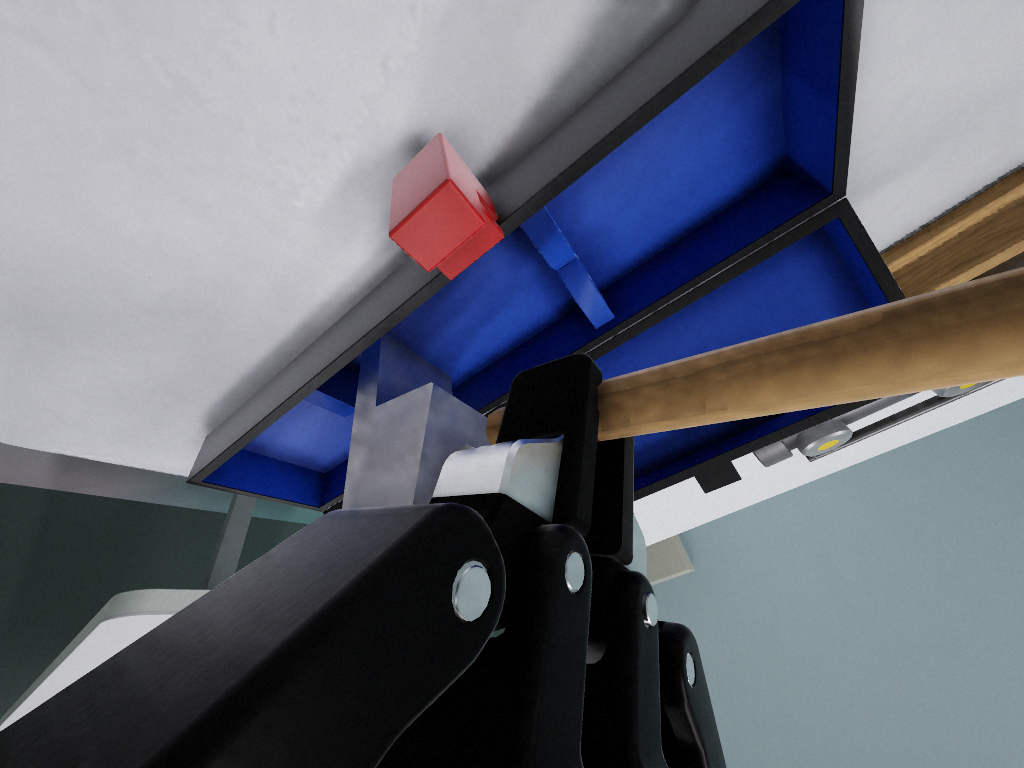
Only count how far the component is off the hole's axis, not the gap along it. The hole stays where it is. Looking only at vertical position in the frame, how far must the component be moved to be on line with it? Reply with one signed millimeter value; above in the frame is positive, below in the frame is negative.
-7.5 mm

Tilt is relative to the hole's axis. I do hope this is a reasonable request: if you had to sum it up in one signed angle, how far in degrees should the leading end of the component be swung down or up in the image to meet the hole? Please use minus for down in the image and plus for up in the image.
-4°

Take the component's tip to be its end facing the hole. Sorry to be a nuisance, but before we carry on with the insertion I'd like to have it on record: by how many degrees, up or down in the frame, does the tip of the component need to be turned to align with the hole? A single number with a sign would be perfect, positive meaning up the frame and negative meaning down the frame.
-4°

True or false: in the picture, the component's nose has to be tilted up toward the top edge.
False

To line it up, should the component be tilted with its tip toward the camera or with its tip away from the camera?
Tilt it 8° with its tip toward the camera.
